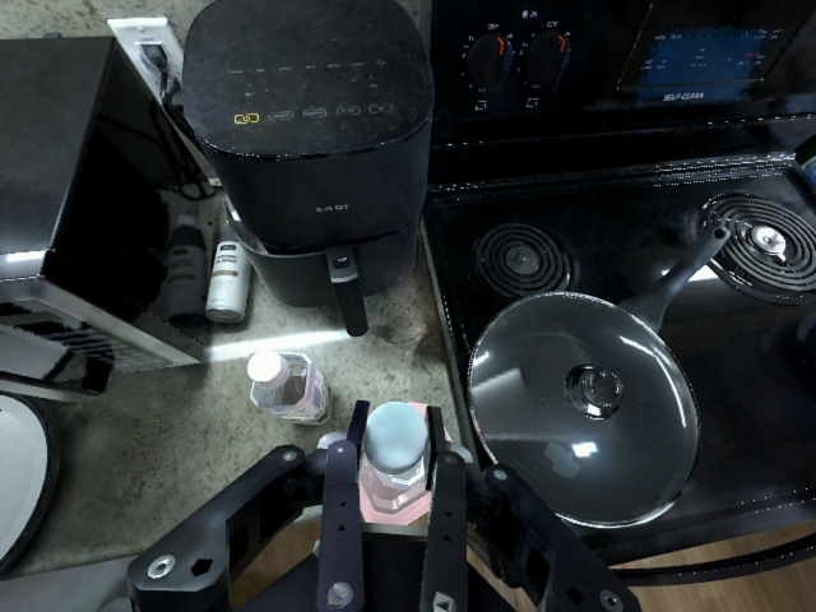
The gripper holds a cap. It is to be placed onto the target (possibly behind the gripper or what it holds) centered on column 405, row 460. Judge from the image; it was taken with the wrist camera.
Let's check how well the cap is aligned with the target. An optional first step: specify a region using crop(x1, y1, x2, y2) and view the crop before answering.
crop(320, 370, 460, 510)
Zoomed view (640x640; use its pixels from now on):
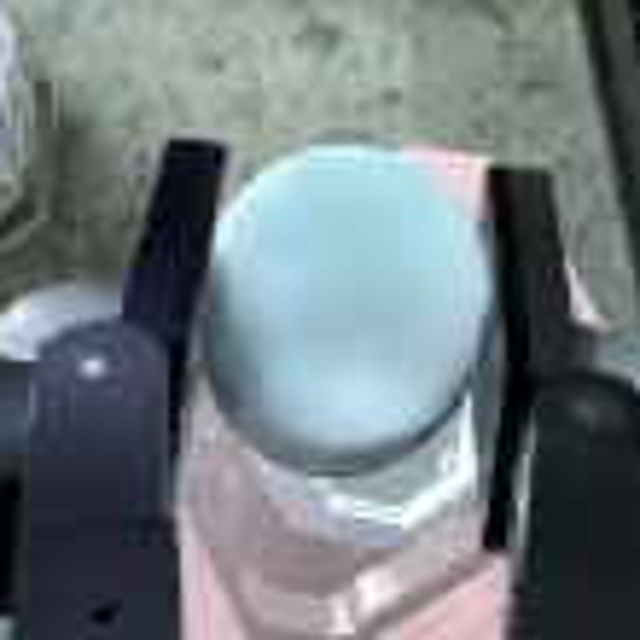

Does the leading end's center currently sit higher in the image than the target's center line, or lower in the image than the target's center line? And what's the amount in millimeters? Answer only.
Higher, 9.1 mm

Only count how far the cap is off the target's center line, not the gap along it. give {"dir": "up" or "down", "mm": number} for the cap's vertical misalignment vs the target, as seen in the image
{"dir": "up", "mm": 9.1}

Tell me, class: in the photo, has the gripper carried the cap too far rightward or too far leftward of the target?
It has carried it too far leftward.

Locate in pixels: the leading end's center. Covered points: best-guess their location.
[340, 325]

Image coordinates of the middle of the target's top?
[392, 414]

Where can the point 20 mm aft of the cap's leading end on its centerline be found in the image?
[347, 299]

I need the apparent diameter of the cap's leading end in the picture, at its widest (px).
294 px

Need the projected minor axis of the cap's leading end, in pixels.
276 px

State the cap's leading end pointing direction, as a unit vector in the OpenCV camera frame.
[-0.07, 0.48, 0.88]

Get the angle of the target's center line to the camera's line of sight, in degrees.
2°

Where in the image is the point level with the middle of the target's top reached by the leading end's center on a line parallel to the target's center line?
[337, 339]

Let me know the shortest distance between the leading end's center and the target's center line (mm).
11.8 mm

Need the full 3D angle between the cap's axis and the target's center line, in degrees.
4°
